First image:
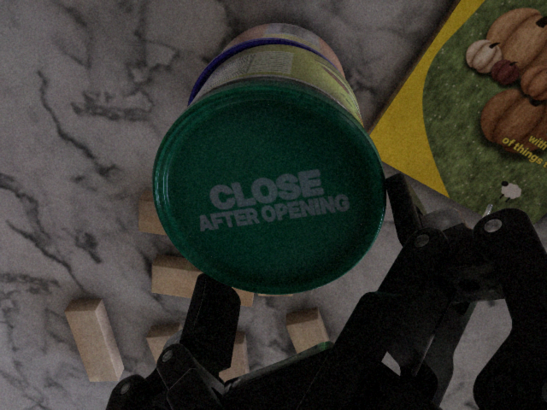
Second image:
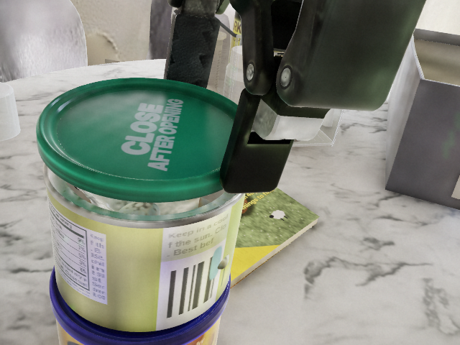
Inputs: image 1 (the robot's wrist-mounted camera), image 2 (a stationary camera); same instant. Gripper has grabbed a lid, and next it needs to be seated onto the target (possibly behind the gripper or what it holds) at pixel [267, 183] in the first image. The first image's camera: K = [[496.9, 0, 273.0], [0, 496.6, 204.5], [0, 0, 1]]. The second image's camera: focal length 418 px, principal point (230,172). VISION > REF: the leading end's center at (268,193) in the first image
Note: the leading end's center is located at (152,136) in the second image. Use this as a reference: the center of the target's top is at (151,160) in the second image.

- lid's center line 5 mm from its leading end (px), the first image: (266,200)
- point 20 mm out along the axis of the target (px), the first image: (263,206)
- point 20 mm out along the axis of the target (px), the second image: (152,116)
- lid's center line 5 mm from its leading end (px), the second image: (152,125)
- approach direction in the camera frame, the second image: [-0.12, 0.85, 0.51]
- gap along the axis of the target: 10.5 mm
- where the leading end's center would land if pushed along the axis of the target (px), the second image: (151,158)
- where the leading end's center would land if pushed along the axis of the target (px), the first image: (270,182)
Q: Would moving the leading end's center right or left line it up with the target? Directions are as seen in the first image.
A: left
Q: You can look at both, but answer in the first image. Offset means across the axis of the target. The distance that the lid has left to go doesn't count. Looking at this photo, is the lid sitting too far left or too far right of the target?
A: It's sitting too far right.
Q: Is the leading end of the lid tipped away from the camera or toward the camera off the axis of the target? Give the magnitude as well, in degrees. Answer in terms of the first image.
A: toward, 2 degrees
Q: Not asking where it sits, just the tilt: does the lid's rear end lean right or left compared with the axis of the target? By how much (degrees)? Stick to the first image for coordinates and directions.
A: left, 3 degrees
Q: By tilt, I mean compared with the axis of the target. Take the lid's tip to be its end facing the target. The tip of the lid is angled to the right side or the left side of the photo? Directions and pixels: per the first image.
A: It is angled to the right side.
